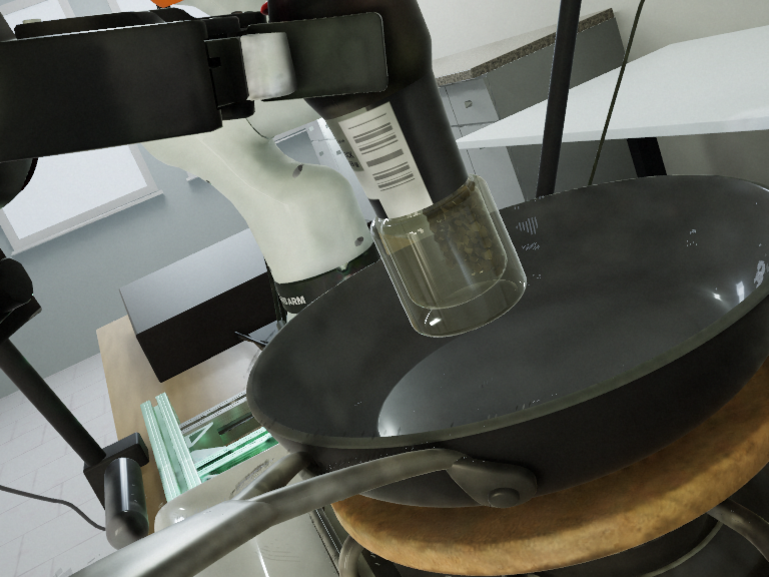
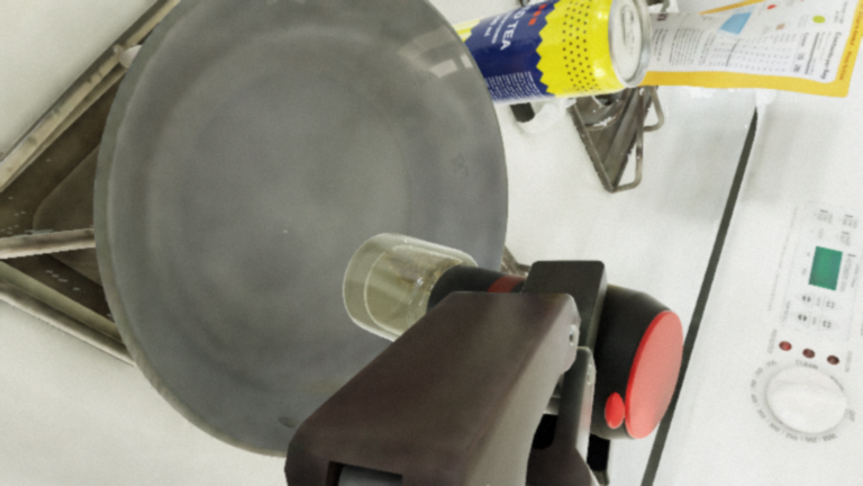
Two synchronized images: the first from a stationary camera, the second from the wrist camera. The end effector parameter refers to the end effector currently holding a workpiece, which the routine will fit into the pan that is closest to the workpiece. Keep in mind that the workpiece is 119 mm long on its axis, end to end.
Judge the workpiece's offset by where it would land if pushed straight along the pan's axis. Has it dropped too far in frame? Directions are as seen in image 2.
Yes
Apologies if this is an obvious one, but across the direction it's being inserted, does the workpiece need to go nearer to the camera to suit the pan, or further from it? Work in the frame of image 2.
nearer
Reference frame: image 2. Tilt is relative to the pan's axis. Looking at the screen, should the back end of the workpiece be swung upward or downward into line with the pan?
upward
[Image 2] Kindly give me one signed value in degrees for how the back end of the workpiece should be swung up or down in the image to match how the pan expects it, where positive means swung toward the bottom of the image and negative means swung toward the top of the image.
-5.2°
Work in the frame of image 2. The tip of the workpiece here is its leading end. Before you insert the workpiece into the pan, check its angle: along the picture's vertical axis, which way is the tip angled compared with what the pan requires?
Up
